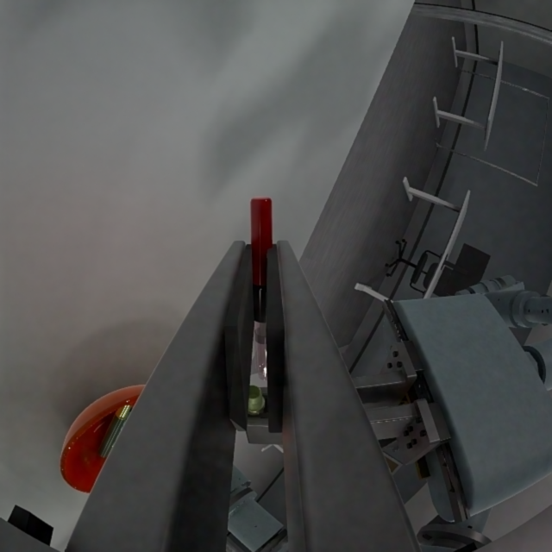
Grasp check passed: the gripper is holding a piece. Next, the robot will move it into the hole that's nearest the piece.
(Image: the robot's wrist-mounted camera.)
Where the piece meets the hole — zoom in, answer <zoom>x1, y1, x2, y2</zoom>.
<zoom>210, 330, 330, 450</zoom>
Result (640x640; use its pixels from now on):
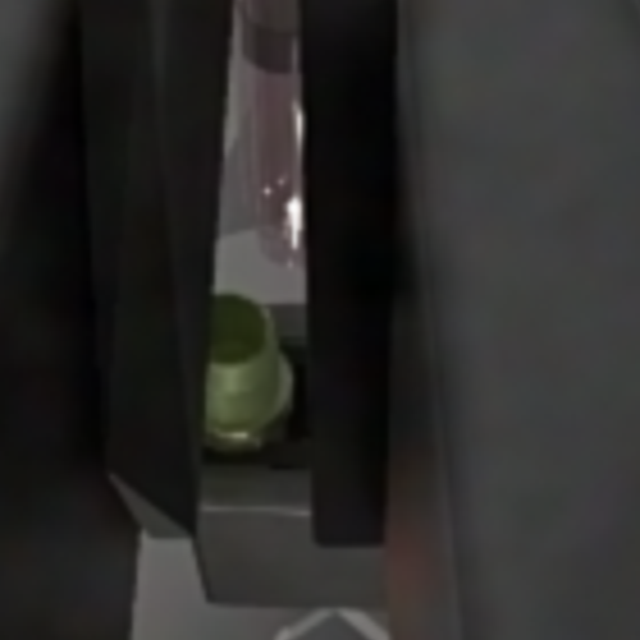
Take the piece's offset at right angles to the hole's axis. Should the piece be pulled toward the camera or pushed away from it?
pushed
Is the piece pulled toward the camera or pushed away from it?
pulled
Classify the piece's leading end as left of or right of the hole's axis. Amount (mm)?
right, 6.0 mm
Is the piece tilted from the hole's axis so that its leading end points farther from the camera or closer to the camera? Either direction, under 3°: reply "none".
closer
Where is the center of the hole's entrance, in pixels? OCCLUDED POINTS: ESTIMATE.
[225, 328]
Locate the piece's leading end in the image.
[293, 241]
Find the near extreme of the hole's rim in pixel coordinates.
[227, 364]
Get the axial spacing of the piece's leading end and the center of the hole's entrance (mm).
16.7 mm
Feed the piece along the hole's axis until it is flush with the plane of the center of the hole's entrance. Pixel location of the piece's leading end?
[296, 343]
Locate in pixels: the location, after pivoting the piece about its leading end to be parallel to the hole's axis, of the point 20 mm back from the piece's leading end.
[288, 82]
